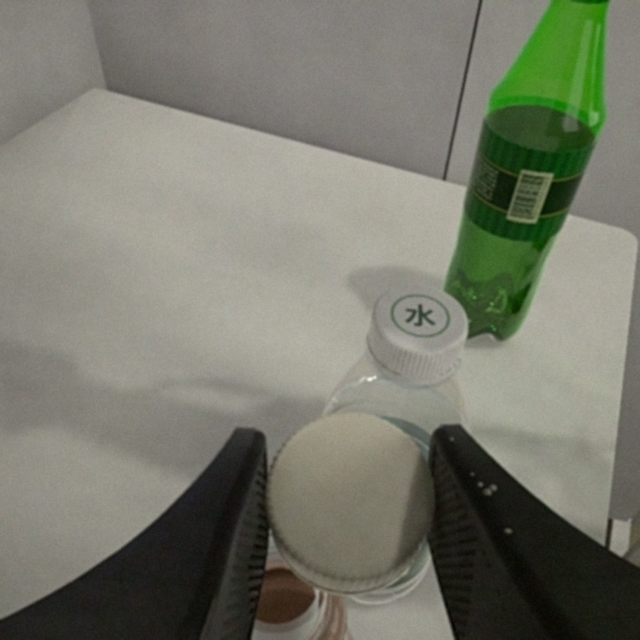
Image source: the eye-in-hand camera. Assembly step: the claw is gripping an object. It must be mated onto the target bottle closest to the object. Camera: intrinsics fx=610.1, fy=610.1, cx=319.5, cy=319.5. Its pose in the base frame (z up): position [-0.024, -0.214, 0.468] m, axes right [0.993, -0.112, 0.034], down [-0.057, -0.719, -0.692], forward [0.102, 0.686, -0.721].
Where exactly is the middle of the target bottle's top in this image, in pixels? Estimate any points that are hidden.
(276, 578)

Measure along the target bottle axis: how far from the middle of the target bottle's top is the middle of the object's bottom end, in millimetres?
36.0 mm

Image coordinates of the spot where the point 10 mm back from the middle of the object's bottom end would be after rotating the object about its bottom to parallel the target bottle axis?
(351, 487)

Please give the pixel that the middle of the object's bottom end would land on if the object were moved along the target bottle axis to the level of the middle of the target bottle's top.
(337, 580)

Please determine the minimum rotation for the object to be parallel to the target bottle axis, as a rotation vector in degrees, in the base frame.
[-11, 4, 0]

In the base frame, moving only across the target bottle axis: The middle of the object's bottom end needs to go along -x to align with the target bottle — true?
Yes

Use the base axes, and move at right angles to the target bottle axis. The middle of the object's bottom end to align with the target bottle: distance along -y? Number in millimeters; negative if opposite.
-1.9

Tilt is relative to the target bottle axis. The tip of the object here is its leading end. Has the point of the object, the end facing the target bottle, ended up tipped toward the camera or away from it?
Away from it

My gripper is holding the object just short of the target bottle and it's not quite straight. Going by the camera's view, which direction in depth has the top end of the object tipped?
Toward the camera

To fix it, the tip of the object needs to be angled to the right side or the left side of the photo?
It needs to be angled to the left side.

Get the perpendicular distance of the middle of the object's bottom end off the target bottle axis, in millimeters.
15.0
